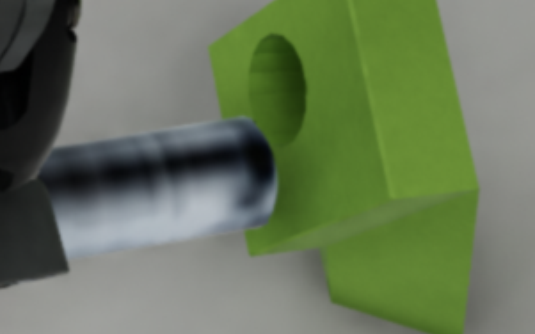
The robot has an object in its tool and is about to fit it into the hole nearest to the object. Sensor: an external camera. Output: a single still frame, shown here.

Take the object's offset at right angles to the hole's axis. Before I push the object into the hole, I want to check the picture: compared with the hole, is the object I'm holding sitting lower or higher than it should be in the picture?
lower

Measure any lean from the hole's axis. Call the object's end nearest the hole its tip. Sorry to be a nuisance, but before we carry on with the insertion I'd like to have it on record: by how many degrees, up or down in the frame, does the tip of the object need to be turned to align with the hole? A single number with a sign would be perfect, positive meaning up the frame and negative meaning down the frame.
-4°

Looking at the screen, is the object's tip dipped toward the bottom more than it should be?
No

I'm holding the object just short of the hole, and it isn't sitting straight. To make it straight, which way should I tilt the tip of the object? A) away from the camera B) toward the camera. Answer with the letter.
A

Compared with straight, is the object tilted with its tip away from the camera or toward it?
It's tilted with its tip toward the camera.

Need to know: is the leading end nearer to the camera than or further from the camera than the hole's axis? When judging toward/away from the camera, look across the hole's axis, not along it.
Nearer

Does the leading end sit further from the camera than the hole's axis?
No

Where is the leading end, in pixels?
(262, 169)

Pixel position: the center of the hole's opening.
(276, 90)

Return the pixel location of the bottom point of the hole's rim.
(281, 147)

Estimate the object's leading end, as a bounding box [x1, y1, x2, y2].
[242, 118, 283, 221]

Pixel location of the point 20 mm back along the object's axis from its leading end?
(151, 188)

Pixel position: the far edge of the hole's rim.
(248, 94)

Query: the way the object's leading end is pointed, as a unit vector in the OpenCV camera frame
[0.92, -0.14, 0.37]

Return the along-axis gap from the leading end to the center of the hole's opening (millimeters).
5.6 mm

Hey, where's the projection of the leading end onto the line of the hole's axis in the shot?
(248, 92)

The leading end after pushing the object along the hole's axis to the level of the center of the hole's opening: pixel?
(290, 166)
